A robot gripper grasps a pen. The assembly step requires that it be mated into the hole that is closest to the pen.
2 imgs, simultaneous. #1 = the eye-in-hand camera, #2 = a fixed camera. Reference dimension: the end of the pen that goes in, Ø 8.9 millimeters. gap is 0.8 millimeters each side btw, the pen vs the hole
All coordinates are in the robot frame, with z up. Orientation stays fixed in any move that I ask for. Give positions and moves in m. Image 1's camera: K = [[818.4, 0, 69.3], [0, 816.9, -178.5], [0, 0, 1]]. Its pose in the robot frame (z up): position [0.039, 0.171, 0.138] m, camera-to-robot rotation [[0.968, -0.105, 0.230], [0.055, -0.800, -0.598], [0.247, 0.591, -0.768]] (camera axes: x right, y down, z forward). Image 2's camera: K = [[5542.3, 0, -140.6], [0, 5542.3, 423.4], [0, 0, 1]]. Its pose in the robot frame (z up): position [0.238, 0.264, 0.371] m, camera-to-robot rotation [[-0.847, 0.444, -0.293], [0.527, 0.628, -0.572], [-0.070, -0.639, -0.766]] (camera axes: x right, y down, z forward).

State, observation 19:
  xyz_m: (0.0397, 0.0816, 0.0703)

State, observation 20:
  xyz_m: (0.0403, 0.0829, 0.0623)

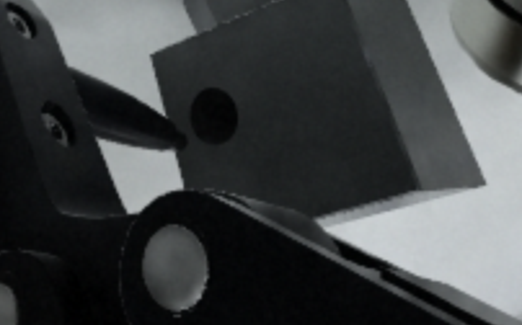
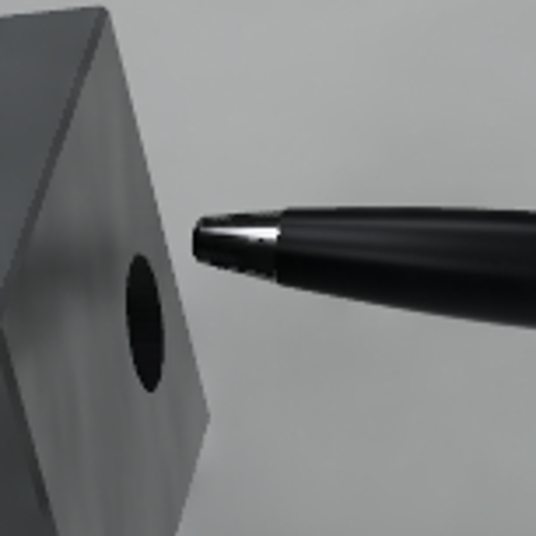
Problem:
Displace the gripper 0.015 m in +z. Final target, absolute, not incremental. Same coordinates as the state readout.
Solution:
(0.0403, 0.0829, 0.0773)
